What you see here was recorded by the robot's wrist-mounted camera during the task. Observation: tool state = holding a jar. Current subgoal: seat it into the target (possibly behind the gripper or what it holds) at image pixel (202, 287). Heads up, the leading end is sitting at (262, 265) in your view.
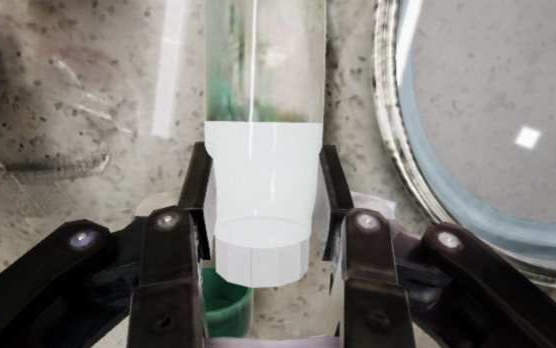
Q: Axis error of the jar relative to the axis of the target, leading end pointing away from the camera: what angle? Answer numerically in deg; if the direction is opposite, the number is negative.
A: 1
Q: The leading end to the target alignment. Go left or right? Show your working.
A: Leading end at (262, 265), target at (202, 287)
Gap along the axis ≈ 12.4 mm
Pushed straight in, it lands at (261, 294)
Its miss has a component of 58.9 px right
Scale that way ≈ 2.47 px/mm
Offset = 58.9 / 2.47 = 23.8 mm
Answer: Left
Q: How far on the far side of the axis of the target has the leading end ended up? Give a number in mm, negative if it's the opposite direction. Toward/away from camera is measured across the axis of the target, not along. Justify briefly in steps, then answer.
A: Leading end at (262, 265), target at (202, 287)
Gap along the axis ≈ 12.4 mm
Pushed straight in, it lands at (261, 294)
Its miss has a component of 8.6 px toward the camera
Scale that way ≈ 1.19 px/mm
Offset = 8.6 / 1.19 = 7.2 mm
Answer: -7.2
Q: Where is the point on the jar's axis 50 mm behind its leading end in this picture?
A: (262, 136)
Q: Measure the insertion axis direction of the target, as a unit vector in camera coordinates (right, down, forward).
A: [-0.02, 0.97, 0.22]
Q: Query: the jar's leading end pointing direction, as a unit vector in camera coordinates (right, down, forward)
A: [-0.01, 0.97, 0.24]
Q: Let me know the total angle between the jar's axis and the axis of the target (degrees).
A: 1 degree
